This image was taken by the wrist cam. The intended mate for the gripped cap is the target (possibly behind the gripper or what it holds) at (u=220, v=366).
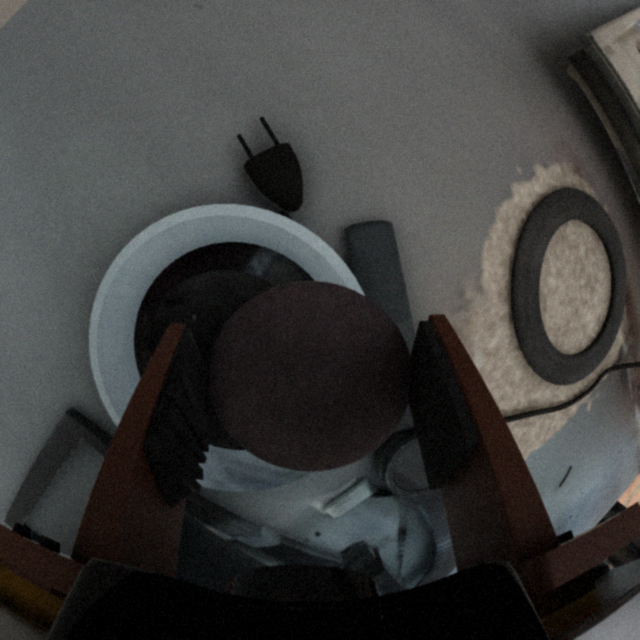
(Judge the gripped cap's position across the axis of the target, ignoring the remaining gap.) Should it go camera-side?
No.
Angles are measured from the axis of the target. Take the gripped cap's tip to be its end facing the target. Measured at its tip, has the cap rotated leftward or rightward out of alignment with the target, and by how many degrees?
Rightward, 3°
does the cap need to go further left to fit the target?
yes
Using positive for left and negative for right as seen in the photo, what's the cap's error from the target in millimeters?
-28.8 mm
